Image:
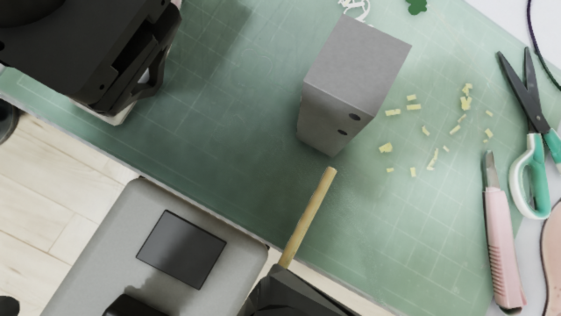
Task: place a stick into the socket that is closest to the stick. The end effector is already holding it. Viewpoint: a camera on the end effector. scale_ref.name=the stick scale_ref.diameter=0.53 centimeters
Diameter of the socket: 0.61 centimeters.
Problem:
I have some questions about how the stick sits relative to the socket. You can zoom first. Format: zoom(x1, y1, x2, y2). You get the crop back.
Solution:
zoom(310, 80, 440, 210)
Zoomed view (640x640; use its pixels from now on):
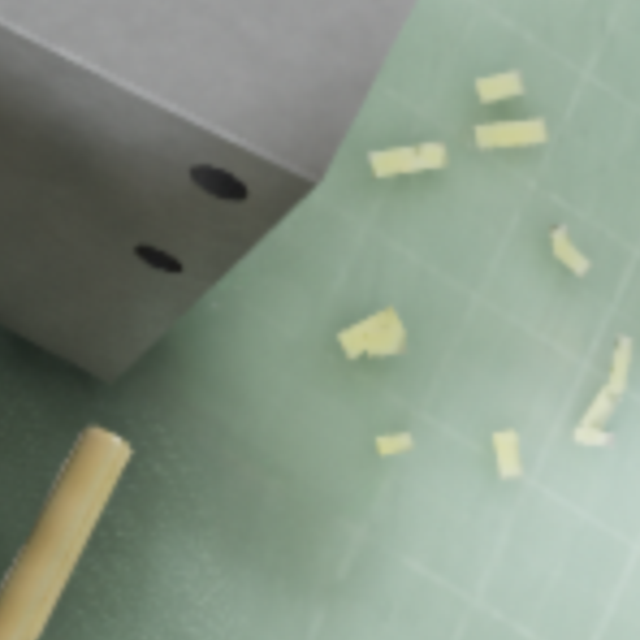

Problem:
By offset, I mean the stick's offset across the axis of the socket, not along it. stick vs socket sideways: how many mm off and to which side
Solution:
2.3 mm, right

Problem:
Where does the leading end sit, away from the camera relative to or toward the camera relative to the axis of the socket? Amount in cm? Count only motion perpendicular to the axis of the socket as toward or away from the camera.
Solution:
0.84 cm away

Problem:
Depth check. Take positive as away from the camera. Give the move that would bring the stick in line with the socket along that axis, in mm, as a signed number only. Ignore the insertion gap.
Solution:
-8.4

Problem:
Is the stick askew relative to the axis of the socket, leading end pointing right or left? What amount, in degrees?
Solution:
1 degree left
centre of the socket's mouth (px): [218, 183]
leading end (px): [108, 437]
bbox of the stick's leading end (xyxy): [85, 424, 132, 450]
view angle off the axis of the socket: 66 degrees
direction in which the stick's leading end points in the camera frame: [0.48, -0.86, 0.17]
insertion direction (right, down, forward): [0.49, -0.86, 0.14]
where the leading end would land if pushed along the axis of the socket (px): [223, 222]
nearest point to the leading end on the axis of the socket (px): [96, 410]
